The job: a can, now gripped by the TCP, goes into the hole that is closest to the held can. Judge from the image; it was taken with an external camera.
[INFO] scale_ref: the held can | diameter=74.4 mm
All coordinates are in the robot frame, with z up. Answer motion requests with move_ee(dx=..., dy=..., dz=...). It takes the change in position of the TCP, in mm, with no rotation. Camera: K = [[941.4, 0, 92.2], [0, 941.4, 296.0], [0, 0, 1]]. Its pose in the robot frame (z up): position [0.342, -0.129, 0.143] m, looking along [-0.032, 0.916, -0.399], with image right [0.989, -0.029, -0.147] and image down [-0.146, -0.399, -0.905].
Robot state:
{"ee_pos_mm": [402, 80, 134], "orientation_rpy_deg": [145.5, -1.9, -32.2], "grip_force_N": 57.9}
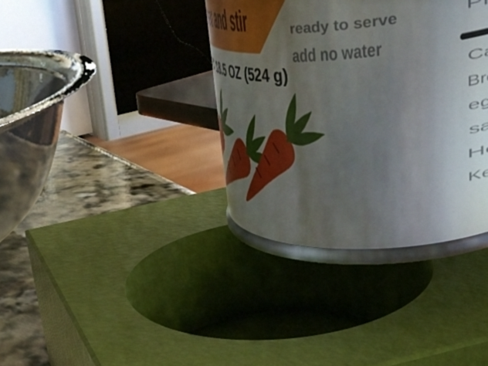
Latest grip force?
57.9 N
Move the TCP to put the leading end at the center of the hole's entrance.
move_ee(dx=-27, dy=4, dz=-14)
